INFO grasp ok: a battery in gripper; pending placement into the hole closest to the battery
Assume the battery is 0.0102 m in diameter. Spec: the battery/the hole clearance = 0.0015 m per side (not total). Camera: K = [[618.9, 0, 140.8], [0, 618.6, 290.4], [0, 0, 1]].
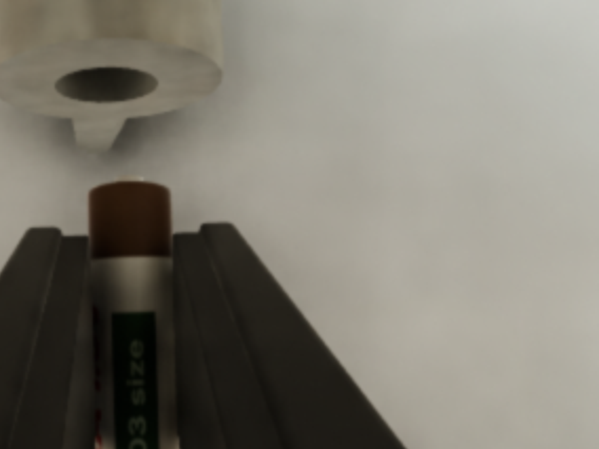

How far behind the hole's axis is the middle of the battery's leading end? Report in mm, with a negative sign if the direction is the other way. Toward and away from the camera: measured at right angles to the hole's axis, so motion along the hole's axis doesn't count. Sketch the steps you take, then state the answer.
Leading end at (128, 177), hole at (106, 86)
Gap along the axis ≈ 12.8 mm
Pushed straight in, it lands at (124, 72)
Its miss has a component of 12.9 px toward the viewer
Scale that way ≈ 2.81 px/mm
Offset = 12.9 / 2.81 = 4.6 mm
=> -4.6

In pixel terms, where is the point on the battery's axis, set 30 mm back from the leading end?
(136, 427)

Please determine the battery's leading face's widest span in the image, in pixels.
78 px

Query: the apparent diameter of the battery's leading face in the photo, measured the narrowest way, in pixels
16 px

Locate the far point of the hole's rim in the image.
(108, 102)

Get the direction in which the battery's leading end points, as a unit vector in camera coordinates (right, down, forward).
[-0.03, -1.00, 0.03]
